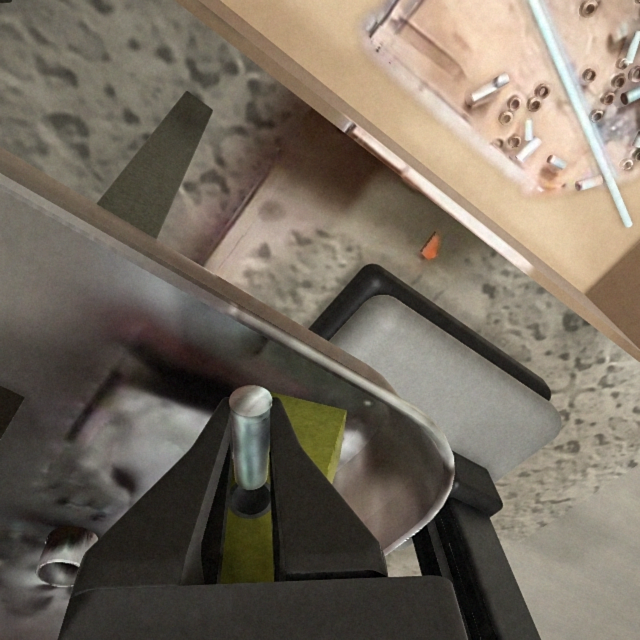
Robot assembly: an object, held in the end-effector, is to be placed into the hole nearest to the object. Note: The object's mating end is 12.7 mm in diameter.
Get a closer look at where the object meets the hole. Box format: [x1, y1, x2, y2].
[170, 380, 340, 550]
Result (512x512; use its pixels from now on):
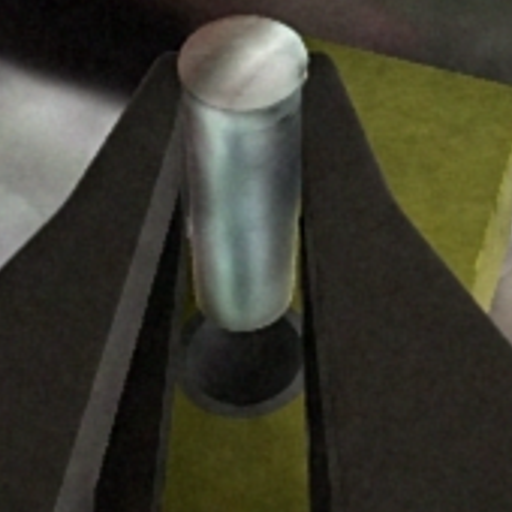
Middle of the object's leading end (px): [244, 290]
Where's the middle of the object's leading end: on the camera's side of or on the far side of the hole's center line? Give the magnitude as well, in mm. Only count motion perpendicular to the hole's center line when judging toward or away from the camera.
3 mm to the far side
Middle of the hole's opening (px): [245, 354]
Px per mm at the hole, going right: 8.2
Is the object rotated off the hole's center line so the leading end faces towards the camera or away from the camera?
Away
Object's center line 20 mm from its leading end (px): [243, 185]
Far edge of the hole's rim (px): [245, 306]
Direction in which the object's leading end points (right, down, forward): [-0.08, 0.79, 0.60]
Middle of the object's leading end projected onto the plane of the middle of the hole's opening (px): [244, 331]
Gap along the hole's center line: 8 mm
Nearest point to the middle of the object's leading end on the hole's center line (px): [245, 313]
